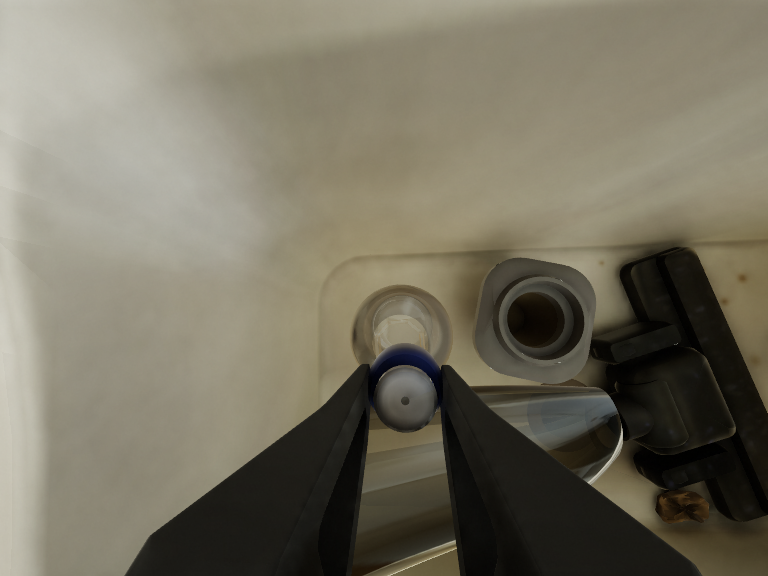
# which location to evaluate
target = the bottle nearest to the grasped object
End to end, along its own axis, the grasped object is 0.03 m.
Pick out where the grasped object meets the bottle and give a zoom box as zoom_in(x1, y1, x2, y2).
zoom_in(320, 240, 520, 440)
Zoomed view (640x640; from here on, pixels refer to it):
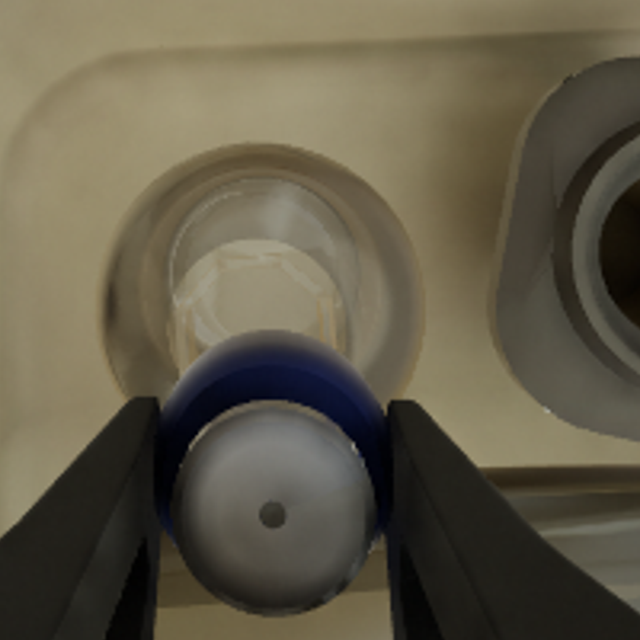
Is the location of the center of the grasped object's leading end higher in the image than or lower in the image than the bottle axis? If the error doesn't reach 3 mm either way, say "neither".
lower
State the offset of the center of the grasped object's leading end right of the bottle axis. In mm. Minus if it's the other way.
2.0
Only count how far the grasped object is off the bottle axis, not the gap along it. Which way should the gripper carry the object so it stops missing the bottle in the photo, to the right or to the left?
It should carry it to the left.
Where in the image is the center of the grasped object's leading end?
[272, 441]
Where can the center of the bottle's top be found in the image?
[256, 337]
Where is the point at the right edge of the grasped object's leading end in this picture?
[385, 443]
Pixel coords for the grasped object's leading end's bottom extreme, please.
[273, 556]
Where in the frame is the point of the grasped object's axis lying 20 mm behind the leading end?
[272, 485]
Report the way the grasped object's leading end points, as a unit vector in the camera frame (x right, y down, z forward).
[0.07, 0.07, 1.00]
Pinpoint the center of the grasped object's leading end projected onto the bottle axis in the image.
[255, 342]
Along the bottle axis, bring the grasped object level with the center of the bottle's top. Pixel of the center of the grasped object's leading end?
[272, 433]
